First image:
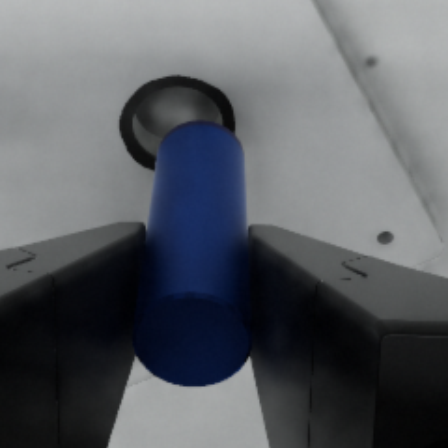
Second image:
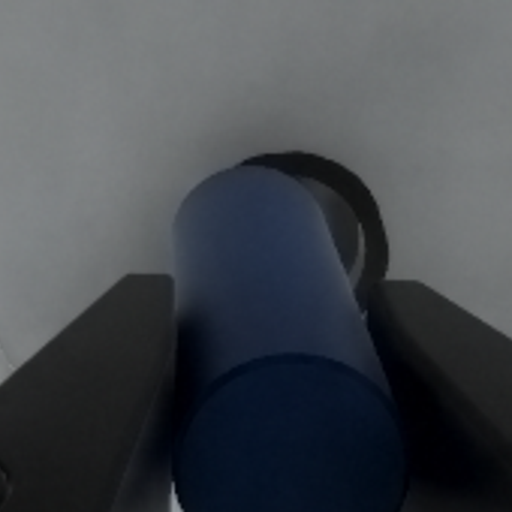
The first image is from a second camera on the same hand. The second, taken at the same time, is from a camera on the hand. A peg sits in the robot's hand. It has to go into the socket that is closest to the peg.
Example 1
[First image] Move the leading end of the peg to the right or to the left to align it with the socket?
left
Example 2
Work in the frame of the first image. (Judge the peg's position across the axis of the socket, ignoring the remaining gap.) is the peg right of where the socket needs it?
yes
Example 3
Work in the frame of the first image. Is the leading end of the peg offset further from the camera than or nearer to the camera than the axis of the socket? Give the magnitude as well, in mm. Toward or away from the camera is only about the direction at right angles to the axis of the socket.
further, 3 mm
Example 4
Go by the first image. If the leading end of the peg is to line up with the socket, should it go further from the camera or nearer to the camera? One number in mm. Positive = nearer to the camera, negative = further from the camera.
3
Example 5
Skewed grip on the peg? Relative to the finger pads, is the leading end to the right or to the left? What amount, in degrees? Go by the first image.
0°
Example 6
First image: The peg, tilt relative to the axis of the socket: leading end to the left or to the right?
right
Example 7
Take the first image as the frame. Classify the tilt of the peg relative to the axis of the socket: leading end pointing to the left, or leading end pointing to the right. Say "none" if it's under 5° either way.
none
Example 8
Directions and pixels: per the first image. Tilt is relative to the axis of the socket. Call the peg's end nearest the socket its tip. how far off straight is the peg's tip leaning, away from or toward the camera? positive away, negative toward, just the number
+5°
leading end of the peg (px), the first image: [200, 157]
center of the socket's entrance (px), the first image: [177, 125]
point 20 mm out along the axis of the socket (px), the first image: [179, 189]
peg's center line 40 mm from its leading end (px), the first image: [194, 297]
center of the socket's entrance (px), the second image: [286, 252]
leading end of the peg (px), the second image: [248, 240]
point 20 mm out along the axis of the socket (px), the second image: [292, 302]
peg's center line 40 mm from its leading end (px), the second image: [280, 403]
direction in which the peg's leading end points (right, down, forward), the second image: [0.01, -0.18, 0.98]
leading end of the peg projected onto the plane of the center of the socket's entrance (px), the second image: [248, 226]
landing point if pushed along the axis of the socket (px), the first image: [199, 137]
